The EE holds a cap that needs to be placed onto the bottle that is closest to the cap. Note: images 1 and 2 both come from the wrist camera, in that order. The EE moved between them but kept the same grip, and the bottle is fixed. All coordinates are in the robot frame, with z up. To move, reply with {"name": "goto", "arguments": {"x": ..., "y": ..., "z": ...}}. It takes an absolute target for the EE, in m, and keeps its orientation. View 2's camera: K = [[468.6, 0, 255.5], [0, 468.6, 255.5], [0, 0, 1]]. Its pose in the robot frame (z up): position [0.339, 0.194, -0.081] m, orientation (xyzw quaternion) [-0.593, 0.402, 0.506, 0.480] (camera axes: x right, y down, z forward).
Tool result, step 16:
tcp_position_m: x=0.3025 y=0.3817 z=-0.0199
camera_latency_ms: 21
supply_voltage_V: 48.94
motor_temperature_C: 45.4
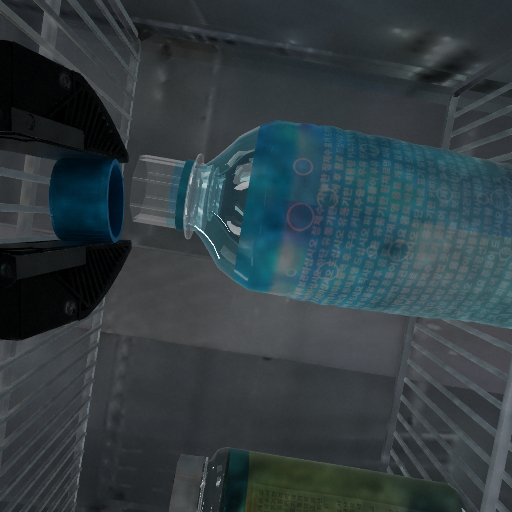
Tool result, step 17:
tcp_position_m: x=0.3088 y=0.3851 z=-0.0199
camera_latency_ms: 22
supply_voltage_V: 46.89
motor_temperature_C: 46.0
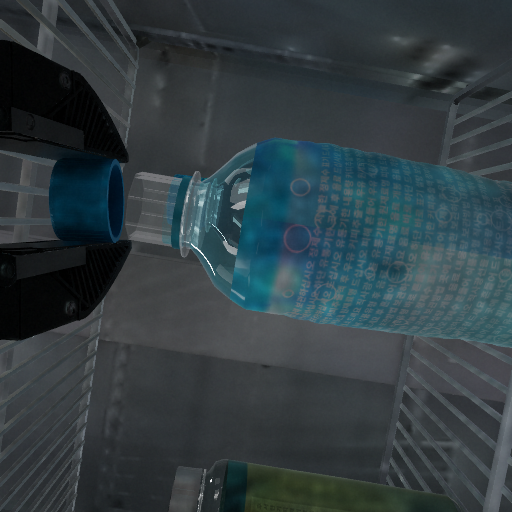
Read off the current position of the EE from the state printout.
x=0.3088 y=0.3851 z=-0.0199
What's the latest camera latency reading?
22 ms
